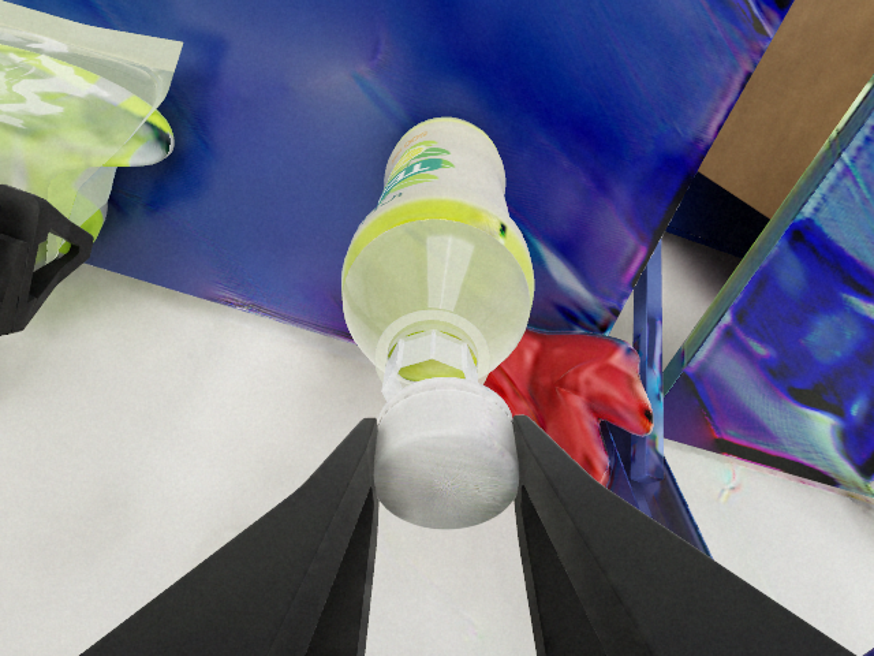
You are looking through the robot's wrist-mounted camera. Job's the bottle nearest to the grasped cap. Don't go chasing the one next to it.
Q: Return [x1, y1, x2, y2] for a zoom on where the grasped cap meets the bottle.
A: [330, 280, 590, 540]
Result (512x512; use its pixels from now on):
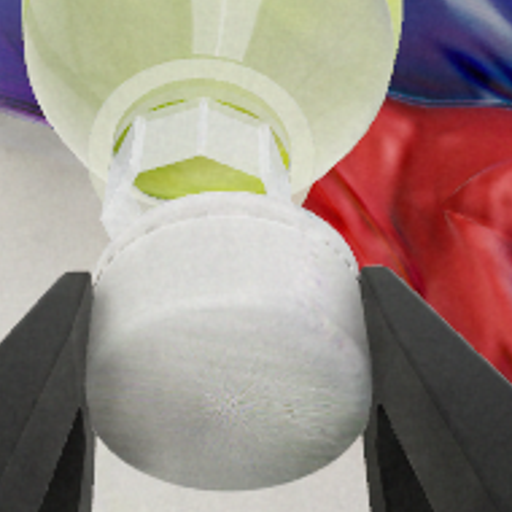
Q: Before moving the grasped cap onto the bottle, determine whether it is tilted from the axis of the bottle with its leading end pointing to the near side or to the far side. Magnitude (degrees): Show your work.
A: If it were straight, the grasped cap would be seen about 42° from end-on
It's seen about 45° from end-on
Its rear end leans 45 - 42 = 3° to the far side, so its leading end points to the near side
=> 3 deg to the near side
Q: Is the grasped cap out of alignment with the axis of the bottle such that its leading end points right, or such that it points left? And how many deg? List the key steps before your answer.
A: Leading end at x=227, y=295
10 mm back along its center line: x=227, y=362
If it were straight, that would be at x=227, y=359
The difference has a component of 1.0 px right
At about 9.33 px/mm, that's 1.0 / 9.33 = 0.1 mm
Its rear end leans asin(0.1 / 10) = 1° that way, so its leading end points left
=> 1 deg left
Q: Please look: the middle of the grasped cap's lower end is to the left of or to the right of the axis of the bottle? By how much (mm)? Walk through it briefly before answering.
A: Leading end at x=227, y=295, bottle at x=198, y=224
Gap along the axis ≈ 15.4 mm
Pushed straight on, it lands at x=227, y=213
Its miss has a component of 29.3 px right
Scale that way ≈ 7.8 px/mm
Offset = 29.3 / 7.8 = 3.8 mm
=> 3.8 mm right
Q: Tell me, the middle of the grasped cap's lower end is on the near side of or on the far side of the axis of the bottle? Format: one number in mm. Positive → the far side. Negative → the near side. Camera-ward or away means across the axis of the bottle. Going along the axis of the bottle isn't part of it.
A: -2.0
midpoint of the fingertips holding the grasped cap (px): x=226, y=311
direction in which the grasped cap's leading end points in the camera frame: [0.01, -0.56, 0.83]
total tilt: 3 deg
